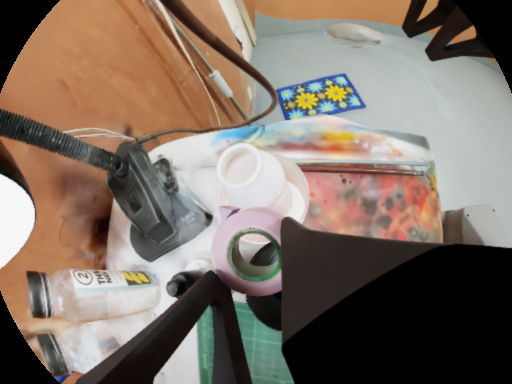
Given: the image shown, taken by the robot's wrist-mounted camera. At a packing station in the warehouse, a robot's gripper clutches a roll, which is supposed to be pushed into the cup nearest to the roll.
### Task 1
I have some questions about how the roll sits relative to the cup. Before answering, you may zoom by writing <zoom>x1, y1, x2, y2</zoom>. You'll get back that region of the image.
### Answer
<zoom>130, 90, 390, 350</zoom>
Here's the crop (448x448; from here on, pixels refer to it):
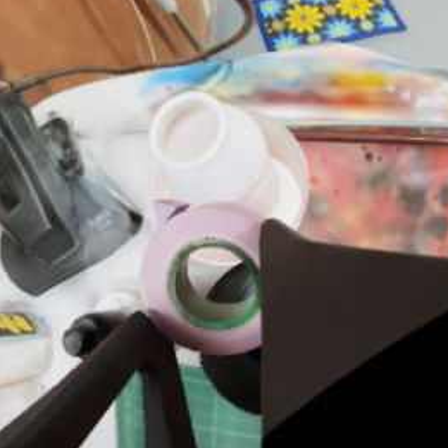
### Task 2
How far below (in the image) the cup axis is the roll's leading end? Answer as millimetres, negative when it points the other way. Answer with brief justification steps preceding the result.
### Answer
Leading end at (224, 269), cup at (282, 340)
Gap along the axis ≈ 17.8 mm
Pushed straight in, it lands at (237, 269)
Its miss has a component of 71.8 px up in the image
Scale that way ≈ 2.73 px/mm
Offset = 71.8 / 2.73 = 26.3 mm
Answer: -26.3
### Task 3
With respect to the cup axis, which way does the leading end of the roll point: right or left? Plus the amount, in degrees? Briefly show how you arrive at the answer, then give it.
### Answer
Leading end at (224, 269)
10 mm back along its center line: (217, 278)
If it were straight, that would be at (215, 269)
The difference has a component of 2.1 px right
At about 3.42 px/mm, that's 2.1 / 3.42 = 0.6 mm
Its rear end leans asin(0.6 / 10) = 3° that way, so its leading end points left
Answer: 3° left
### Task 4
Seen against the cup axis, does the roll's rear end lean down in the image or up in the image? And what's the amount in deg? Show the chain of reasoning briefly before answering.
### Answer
Leading end at (224, 269)
10 mm back along its center line: (217, 278)
If it were straight, that would be at (215, 269)
The difference has a component of 8.7 px down in the image
At about 3.51 px/mm, that's 8.7 / 3.51 = 2.5 mm
Its rear end leans asin(2.5 / 10) = 14° that way, so its leading end points up in the image
Answer: 14° down
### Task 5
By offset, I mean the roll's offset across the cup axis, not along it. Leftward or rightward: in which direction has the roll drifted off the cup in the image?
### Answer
Leftward
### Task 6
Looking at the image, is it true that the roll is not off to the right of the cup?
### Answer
Yes
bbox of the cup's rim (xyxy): [197, 253, 371, 418]
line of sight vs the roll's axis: 19°
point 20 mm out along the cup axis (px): (276, 355)
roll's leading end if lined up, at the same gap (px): (277, 353)
